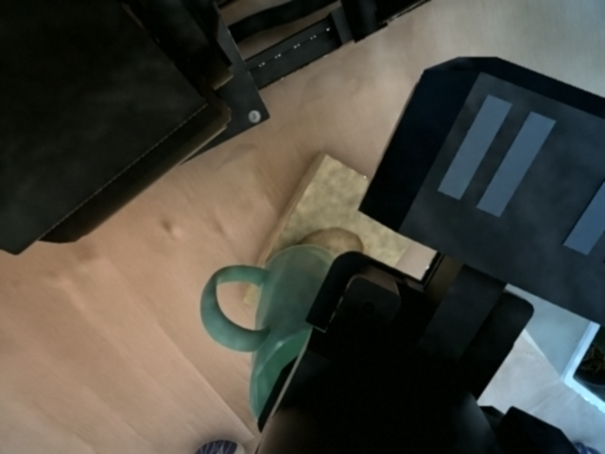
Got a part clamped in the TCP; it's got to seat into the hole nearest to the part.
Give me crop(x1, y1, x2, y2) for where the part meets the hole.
crop(170, 150, 400, 380)
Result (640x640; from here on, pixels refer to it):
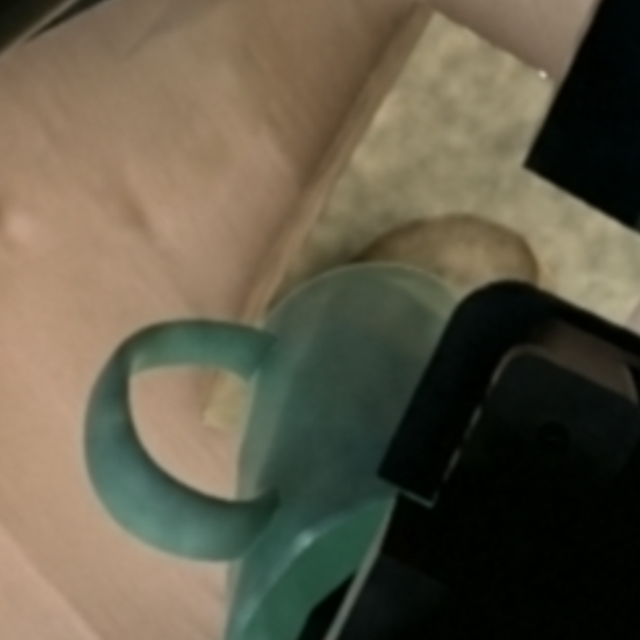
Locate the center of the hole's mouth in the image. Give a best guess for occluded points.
(441, 327)
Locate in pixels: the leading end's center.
(367, 369)
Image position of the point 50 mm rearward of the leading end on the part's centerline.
(402, 482)
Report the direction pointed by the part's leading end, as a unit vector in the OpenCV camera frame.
[-0.16, -0.36, 0.92]
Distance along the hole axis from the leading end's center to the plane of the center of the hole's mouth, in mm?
9.7 mm
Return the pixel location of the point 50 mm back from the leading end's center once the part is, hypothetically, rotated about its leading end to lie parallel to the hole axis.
(399, 480)
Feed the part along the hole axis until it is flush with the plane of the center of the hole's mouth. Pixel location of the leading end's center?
(363, 352)
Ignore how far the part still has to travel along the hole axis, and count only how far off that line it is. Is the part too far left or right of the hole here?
left
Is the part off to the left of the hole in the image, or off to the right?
It's off to the left.
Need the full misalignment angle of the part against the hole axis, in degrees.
1°
